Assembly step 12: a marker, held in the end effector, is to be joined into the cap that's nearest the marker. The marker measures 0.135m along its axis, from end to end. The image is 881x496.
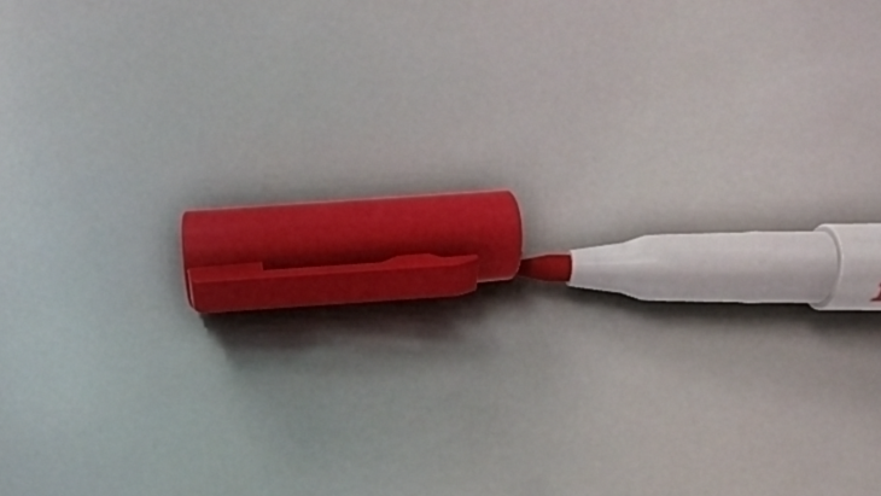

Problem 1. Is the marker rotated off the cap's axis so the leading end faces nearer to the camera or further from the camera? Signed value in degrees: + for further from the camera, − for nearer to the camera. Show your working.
Leading end at (513, 268)
30 mm back along its center line: (772, 267)
If it were straight, that would be at (759, 248)
The difference has a component of 15.1 px nearer to the camera
At about 4.64 px/mm, that's 15.1 / 4.64 = 3.3 mm
Its tail end leans asin(3.3 / 30) = 6° that way, so its leading end points further from the camera
Answer: +6
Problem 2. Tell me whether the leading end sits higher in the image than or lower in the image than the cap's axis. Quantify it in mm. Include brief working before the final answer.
Leading end at (513, 268), cap at (509, 234)
Gap along the axis ≈ 0.9 mm
Pushed straight in, it lands at (506, 268)
Its miss has a component of 34.0 px toward the bottom of the picture
Scale that way ≈ 8.12 px/mm
Offset = 34.0 / 8.12 = 4.2 mm
Answer: 4.2 mm lower
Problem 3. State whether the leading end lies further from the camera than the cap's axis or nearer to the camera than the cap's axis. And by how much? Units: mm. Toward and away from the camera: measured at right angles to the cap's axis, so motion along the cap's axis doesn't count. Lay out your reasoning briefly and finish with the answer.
Leading end at (513, 268), cap at (509, 234)
Gap along the axis ≈ 0.9 mm
Pushed straight in, it lands at (506, 268)
Its miss has a component of 5.0 px further from the camera
Scale that way ≈ 2.31 px/mm
Offset = 5.0 / 2.31 = 2.2 mm
Answer: 2.2 mm further
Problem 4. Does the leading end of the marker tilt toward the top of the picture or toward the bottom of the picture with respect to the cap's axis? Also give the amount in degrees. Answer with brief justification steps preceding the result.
Leading end at (513, 268)
30 mm back along its center line: (772, 267)
If it were straight, that would be at (759, 248)
The difference has a component of 18.7 px toward the bottom of the picture
At about 8.24 px/mm, that's 18.7 / 8.24 = 2.3 mm
Its tail end leans asin(2.3 / 30) = 4° that way, so its leading end points toward the top of the picture
Answer: 4° up
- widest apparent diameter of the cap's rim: 77 px
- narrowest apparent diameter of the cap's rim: 22 px
